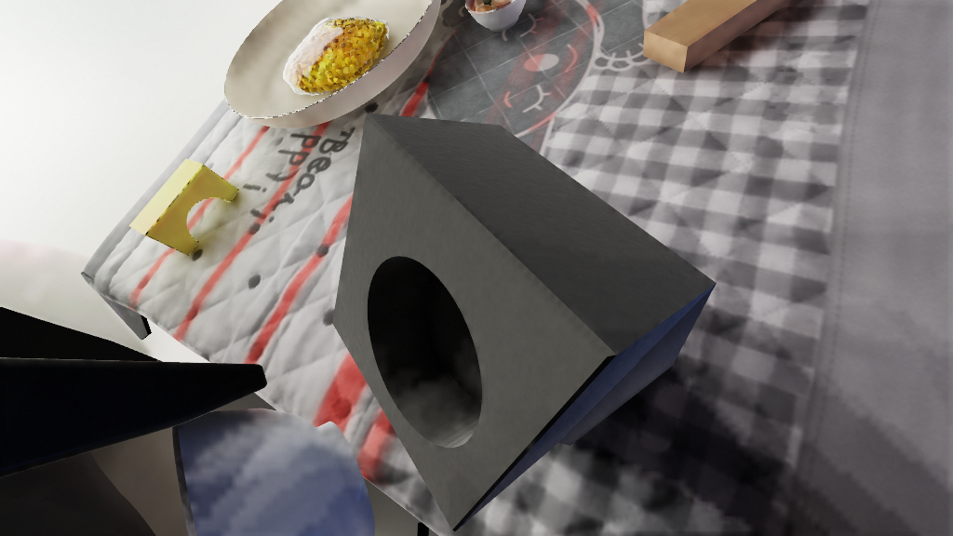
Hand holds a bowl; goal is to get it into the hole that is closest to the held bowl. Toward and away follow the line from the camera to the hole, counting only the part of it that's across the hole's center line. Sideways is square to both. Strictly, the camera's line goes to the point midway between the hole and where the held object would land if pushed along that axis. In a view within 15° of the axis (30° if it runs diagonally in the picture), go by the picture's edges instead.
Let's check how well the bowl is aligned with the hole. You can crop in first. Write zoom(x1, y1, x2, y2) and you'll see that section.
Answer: zoom(160, 70, 590, 500)
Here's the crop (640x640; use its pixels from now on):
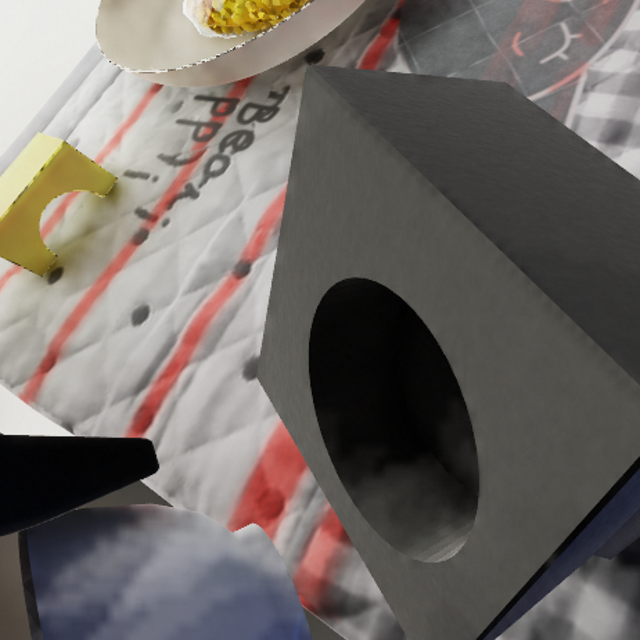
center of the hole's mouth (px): [378, 419]
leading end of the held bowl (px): [280, 607]
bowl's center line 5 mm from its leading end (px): [237, 632]
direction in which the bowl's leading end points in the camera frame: [0.76, -0.21, 0.61]
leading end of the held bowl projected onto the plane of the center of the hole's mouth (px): [411, 530]
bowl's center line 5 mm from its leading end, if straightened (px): [238, 632]

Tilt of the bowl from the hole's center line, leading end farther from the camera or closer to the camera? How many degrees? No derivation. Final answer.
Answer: 3 degrees closer

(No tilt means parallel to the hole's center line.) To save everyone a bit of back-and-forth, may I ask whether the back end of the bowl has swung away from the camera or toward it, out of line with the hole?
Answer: Away
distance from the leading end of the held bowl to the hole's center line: 16.3 mm
